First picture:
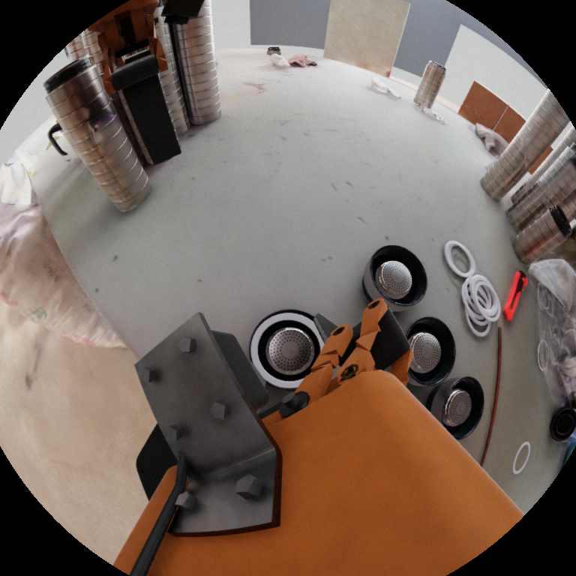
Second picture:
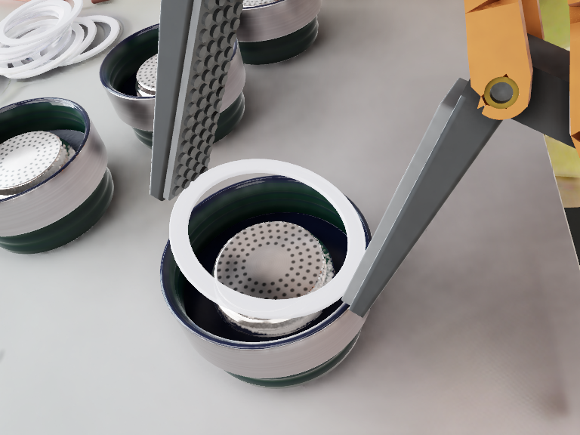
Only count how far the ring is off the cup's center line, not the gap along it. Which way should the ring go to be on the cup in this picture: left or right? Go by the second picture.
left
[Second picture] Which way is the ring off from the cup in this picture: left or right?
right
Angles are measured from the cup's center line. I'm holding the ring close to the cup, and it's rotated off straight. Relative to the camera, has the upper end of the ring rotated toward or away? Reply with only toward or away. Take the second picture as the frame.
toward
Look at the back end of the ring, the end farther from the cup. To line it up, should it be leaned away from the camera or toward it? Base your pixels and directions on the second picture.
Away
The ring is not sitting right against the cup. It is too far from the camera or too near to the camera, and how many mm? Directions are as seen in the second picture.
Too near to the camera, by 2 mm.
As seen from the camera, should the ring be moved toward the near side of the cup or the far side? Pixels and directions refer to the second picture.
far
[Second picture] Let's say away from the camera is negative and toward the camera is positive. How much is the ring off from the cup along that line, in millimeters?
+2 mm
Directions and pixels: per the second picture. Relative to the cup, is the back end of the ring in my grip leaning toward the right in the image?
Yes
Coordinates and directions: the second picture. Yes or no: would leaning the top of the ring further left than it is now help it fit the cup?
yes
